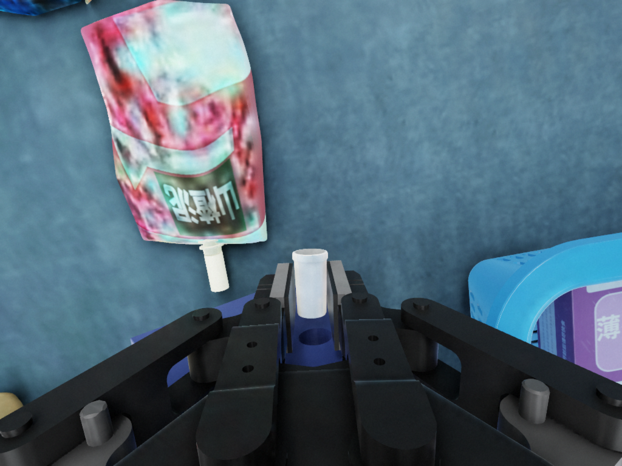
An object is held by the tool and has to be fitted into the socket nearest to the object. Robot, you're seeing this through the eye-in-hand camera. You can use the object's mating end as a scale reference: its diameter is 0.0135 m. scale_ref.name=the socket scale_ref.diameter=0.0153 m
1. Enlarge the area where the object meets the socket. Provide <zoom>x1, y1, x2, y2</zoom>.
<zoom>210, 220, 380, 390</zoom>
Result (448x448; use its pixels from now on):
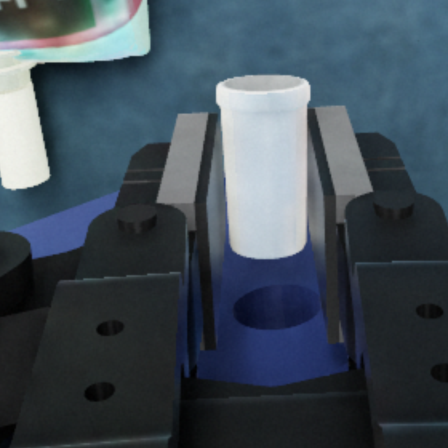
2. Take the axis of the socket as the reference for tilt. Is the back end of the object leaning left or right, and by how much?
Right, 4°
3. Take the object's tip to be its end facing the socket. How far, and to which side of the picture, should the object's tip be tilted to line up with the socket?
4° to the right
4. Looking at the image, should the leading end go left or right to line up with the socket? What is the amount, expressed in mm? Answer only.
right, 0.4 mm
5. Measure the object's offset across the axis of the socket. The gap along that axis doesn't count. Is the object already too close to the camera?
Yes
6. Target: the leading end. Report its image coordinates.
(268, 246)
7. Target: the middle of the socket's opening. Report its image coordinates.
(277, 306)
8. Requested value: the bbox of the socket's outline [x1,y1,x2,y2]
[232, 284, 321, 330]
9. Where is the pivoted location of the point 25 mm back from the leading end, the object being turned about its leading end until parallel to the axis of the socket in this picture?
(252, 101)
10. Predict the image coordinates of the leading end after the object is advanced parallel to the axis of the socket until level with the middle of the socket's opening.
(275, 311)
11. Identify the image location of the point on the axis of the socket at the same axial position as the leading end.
(270, 241)
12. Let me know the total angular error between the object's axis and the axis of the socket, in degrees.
6°
